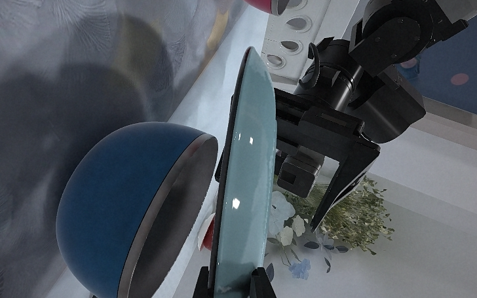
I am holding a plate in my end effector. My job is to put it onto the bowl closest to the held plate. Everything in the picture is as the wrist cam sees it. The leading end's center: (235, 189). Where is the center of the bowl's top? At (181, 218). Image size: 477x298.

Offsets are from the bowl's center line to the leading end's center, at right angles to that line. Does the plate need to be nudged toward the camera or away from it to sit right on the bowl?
Away from it

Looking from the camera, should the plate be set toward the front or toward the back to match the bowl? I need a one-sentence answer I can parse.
It should be set toward the back.

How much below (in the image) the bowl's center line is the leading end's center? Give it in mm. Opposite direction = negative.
-32

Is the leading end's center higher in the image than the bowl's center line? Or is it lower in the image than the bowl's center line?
Higher

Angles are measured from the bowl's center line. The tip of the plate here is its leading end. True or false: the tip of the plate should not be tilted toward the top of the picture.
False

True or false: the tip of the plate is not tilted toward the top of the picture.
True
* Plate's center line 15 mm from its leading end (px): (258, 192)
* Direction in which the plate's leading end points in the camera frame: [-0.99, -0.11, 0.09]
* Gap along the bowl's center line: 27 mm
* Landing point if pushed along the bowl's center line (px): (198, 173)
